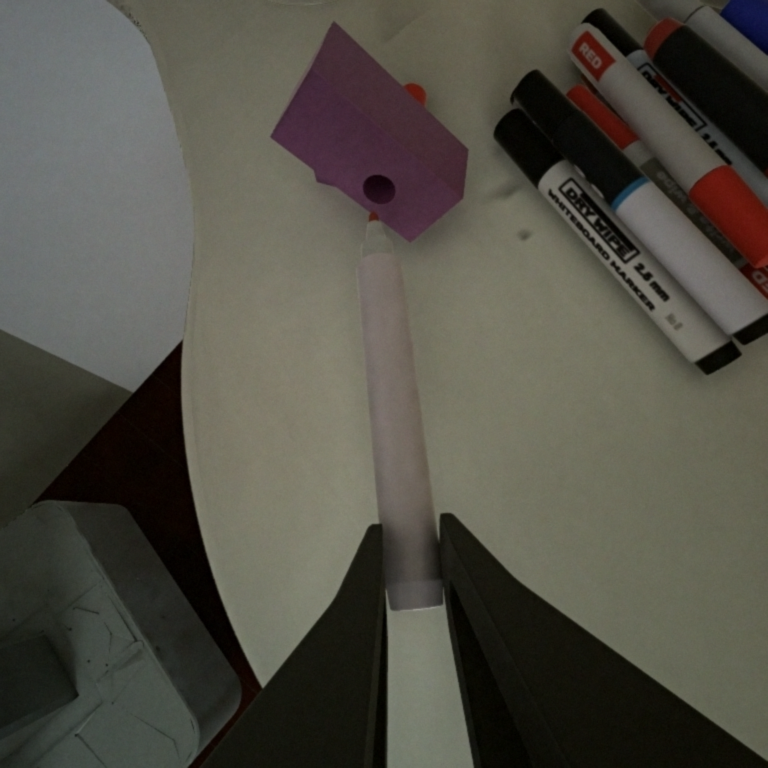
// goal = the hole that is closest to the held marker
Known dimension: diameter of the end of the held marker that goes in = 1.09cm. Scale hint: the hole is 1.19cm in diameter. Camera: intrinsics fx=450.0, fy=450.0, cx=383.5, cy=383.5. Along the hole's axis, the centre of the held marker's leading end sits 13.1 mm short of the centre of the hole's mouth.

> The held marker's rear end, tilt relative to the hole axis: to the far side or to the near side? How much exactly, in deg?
4 degrees to the far side

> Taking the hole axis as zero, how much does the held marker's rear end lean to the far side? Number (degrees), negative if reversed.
4

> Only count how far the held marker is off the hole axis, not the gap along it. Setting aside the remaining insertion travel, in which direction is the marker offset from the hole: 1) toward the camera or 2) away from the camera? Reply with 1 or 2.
1

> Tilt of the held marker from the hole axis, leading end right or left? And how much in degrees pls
16 degrees left
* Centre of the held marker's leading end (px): (372,212)
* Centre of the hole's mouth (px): (379,189)
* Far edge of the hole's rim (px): (375,203)
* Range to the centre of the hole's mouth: 17.7 cm
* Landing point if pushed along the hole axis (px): (379,188)
